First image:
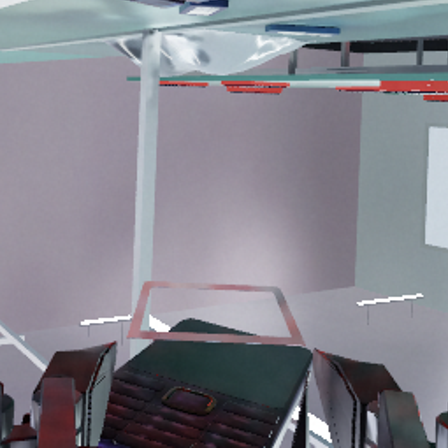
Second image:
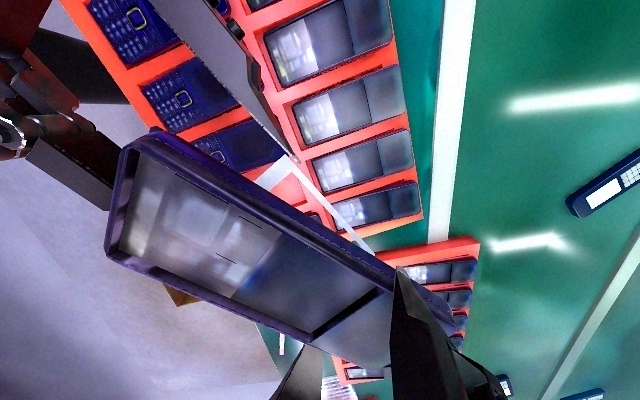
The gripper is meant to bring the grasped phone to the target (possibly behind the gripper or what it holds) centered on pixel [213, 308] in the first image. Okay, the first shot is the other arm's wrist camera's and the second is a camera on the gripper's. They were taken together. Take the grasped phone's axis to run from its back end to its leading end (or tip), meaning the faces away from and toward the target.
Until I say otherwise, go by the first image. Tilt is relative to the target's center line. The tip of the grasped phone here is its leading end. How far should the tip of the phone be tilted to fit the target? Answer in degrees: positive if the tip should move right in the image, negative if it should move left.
-8°
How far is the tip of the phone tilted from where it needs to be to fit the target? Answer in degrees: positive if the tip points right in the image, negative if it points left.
+8°
